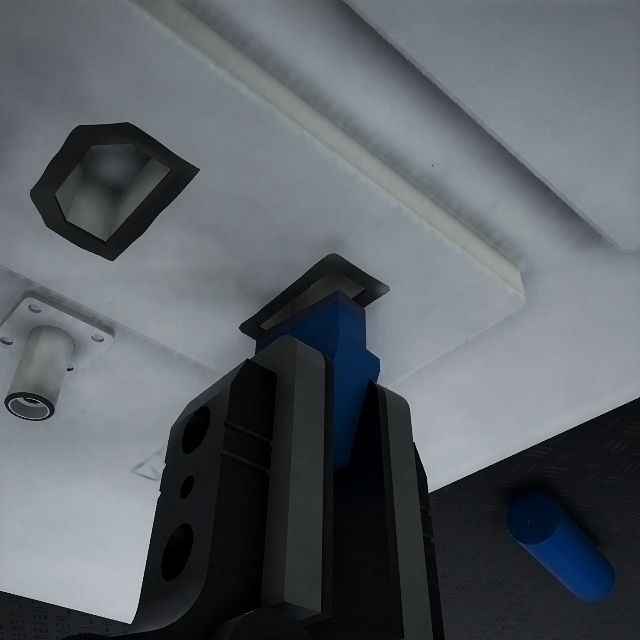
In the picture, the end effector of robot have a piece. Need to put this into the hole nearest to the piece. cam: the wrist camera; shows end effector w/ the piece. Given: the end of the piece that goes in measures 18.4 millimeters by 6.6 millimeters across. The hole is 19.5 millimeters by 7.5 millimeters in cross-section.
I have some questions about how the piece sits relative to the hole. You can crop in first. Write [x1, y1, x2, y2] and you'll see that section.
[220, 180, 440, 400]
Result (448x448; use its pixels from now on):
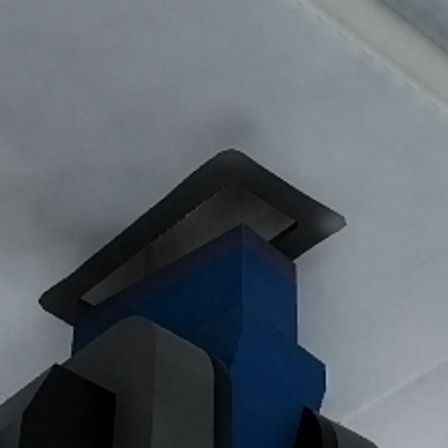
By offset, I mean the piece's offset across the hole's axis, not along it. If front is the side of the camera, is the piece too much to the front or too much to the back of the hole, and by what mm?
Too much to the back, 2 mm.
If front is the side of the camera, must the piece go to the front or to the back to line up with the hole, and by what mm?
To the front, 2 mm.
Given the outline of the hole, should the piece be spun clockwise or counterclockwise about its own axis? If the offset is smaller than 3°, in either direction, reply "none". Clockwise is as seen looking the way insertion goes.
Counterclockwise
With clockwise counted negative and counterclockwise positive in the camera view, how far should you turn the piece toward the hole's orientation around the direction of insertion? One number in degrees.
+7°
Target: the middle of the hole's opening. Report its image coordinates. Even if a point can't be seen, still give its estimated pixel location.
(184, 264)
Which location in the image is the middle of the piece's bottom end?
(182, 291)
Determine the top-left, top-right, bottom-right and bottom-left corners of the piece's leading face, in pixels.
(73, 316), (243, 221), (297, 264), (128, 353)
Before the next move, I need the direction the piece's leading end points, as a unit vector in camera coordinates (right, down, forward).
[0.03, -0.77, 0.64]
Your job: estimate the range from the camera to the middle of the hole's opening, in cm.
11.6 cm
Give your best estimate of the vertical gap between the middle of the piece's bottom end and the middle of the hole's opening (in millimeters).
1
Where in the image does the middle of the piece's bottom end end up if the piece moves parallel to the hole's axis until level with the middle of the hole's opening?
(183, 280)
